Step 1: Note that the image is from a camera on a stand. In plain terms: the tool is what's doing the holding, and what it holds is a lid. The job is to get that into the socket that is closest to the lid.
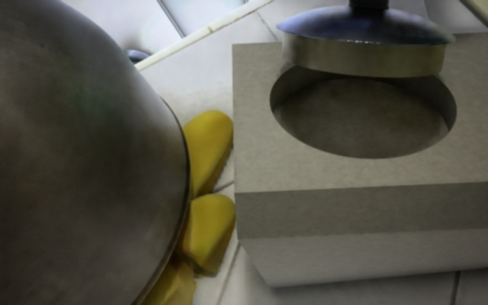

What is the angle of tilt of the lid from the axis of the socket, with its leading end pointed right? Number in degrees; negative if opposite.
-0.3
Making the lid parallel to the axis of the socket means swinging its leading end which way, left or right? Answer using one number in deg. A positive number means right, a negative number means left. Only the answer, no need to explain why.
0.3
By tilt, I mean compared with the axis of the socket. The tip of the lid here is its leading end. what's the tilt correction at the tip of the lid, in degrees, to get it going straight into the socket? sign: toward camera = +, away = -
-21.1°
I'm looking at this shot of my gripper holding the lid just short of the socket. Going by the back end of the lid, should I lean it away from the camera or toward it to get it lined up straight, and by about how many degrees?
Toward the camera, 21.1°
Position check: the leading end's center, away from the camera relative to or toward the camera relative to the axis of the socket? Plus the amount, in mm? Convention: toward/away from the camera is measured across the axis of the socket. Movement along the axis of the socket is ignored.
away, 9.1 mm
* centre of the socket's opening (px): (360,98)
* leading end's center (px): (359,60)
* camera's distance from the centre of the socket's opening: 24.3 cm
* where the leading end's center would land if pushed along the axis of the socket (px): (356,86)
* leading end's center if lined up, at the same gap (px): (364,72)
